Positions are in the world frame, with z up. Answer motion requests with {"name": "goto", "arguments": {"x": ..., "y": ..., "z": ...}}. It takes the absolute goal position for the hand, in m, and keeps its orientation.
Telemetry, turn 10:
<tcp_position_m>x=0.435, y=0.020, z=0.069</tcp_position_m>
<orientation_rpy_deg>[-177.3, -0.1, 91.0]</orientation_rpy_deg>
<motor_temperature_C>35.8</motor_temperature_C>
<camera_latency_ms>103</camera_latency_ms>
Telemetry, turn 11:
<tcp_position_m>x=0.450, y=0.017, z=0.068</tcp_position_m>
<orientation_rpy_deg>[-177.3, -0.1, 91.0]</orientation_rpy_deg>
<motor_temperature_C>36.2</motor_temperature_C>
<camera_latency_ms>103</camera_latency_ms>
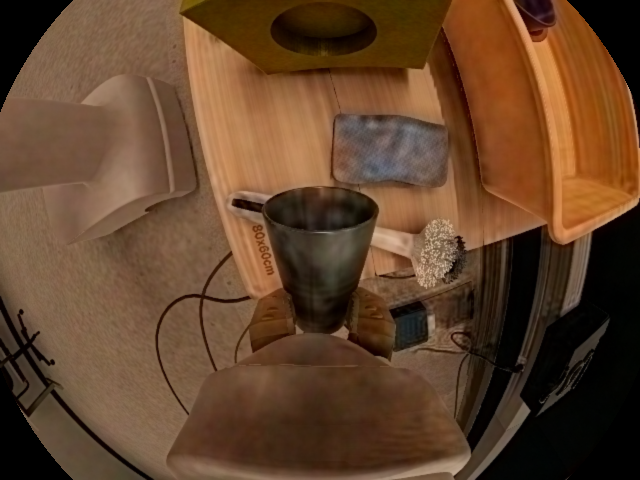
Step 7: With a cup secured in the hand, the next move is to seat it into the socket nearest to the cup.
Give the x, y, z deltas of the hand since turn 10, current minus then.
x=0.015, y=-0.003, z=-0.001
